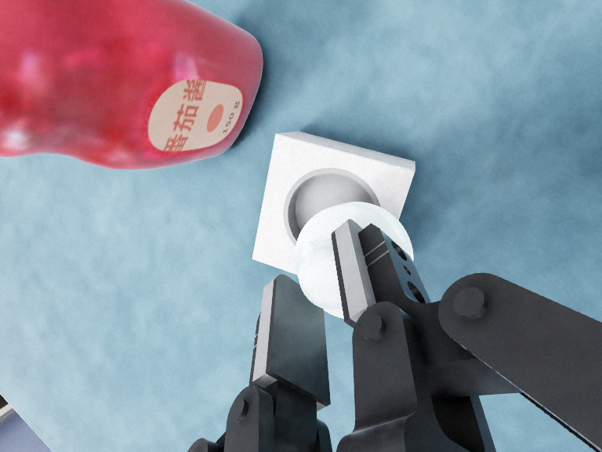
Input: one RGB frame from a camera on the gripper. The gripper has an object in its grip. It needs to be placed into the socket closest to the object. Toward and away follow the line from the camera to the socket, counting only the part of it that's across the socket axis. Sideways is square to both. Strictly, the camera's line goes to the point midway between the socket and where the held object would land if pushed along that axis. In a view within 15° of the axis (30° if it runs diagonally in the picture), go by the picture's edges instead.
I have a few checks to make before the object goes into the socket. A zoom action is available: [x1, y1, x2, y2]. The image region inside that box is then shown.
[260, 100, 580, 420]
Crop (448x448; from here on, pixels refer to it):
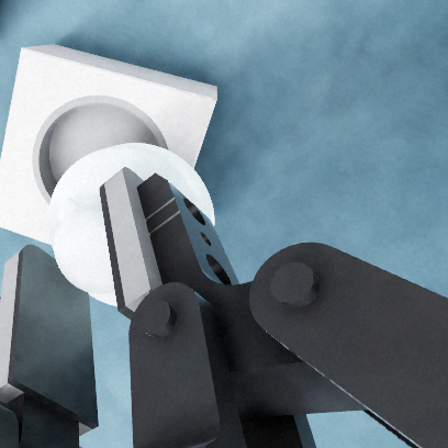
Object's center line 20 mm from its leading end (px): [114, 235]
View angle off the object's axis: 20 deg
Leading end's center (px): [136, 217]
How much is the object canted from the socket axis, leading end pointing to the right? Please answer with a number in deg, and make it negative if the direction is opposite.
10
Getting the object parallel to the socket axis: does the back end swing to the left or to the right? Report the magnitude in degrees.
10 deg right
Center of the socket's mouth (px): [98, 166]
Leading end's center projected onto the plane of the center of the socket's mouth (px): [150, 185]
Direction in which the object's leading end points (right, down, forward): [0.42, -0.14, 0.90]
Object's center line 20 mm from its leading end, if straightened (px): [124, 246]
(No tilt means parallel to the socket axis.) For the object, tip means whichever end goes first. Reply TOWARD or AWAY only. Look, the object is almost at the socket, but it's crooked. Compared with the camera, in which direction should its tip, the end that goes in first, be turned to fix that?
TOWARD
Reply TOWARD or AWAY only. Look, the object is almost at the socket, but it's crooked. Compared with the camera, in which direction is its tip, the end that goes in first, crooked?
AWAY
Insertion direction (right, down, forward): [0.29, -0.28, 0.91]
